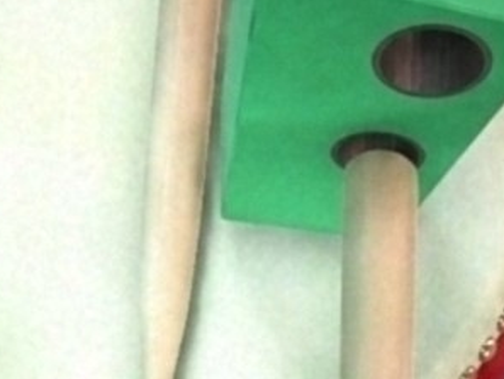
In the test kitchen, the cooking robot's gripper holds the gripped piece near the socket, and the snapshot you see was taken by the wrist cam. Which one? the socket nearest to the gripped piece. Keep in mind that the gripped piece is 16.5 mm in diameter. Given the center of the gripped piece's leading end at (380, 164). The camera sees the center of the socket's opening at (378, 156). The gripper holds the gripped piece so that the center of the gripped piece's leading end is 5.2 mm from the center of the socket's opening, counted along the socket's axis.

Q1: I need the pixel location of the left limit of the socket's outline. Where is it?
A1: (336, 154)

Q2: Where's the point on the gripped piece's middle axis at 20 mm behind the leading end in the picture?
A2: (379, 256)

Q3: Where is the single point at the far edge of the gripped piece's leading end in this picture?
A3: (380, 183)

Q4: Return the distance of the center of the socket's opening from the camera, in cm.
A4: 19.2 cm

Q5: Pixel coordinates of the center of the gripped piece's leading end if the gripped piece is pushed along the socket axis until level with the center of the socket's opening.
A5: (381, 139)

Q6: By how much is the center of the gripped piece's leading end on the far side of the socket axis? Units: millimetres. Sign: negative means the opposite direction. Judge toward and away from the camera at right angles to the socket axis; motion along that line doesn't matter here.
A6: -7.7

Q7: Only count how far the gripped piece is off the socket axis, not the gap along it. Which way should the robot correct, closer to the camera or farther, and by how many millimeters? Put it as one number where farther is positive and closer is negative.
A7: +7.7 mm

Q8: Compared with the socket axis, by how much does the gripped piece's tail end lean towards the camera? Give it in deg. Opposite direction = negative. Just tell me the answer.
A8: 6

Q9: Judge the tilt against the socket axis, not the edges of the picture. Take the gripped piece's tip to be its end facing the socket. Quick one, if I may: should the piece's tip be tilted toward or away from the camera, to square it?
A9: Toward

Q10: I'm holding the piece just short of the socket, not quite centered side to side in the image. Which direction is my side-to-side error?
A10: Rightward.

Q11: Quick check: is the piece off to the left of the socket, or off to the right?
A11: It's off to the right.

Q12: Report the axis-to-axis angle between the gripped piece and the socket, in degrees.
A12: 6
